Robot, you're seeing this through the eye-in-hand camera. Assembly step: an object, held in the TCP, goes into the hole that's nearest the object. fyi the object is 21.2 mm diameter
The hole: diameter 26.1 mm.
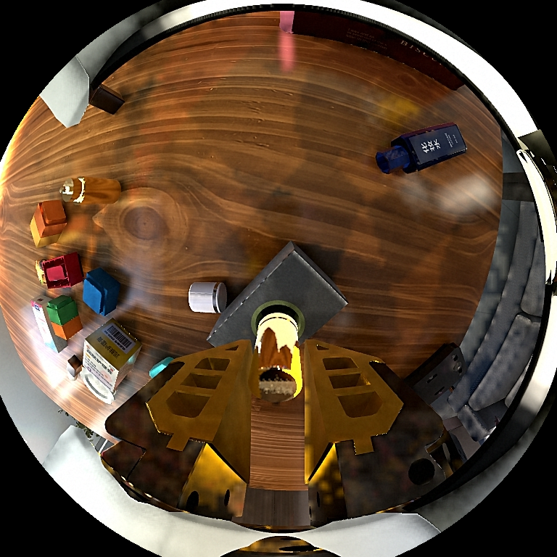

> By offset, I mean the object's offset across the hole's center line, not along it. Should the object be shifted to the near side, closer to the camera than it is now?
No
